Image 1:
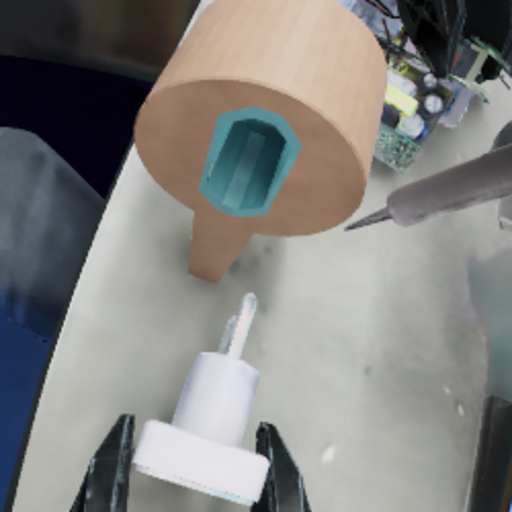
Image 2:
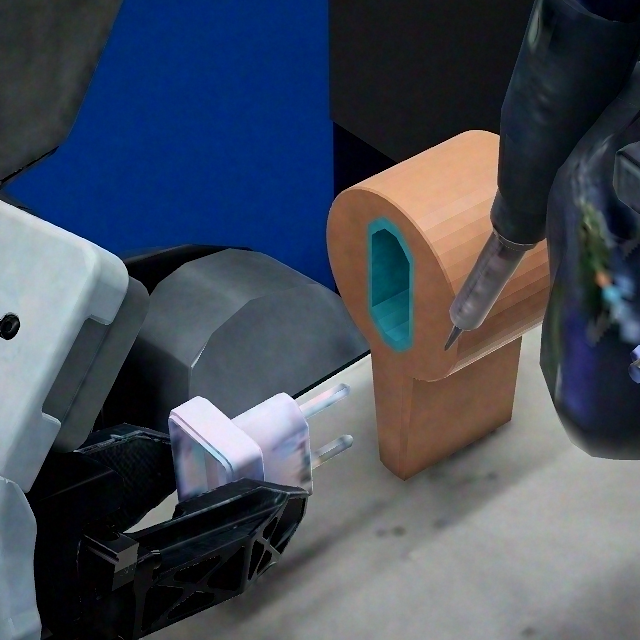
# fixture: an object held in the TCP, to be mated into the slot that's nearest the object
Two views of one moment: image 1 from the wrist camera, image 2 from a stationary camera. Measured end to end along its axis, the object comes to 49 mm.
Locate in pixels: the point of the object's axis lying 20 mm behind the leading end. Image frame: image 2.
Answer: (290,447)

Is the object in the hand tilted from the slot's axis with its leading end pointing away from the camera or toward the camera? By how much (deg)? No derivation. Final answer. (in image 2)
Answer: 1° toward

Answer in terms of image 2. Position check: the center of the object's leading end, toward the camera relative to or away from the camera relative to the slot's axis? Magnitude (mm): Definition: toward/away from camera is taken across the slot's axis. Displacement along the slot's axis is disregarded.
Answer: 9 mm away

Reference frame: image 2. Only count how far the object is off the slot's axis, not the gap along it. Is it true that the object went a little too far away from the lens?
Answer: Yes

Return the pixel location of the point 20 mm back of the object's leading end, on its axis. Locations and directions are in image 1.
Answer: (220,377)

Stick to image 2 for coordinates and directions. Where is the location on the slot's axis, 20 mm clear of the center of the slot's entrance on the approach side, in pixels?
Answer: (332,315)

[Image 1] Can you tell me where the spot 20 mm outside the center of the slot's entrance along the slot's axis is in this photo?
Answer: (219,235)

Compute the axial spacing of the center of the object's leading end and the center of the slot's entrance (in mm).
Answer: 24

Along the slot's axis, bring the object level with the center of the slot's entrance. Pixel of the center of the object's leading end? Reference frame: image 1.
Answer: (268,232)

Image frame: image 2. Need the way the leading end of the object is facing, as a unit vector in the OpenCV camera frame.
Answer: [0.79, -0.43, 0.44]

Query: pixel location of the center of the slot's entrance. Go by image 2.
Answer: (390,285)

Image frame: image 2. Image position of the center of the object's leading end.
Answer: (349,412)

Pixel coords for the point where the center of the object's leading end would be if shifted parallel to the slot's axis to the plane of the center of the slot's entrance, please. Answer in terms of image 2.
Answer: (419,375)

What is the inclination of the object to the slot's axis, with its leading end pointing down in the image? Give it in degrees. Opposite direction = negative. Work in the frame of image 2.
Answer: -1

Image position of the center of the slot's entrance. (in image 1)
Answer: (245,169)

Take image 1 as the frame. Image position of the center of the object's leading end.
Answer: (243,306)

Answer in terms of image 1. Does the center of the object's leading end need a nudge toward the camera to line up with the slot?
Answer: yes

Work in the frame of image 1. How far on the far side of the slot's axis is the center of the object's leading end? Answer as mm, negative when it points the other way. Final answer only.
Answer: +24

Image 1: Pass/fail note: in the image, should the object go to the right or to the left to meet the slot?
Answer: To the left

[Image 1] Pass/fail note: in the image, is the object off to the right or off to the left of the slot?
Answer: Off to the right
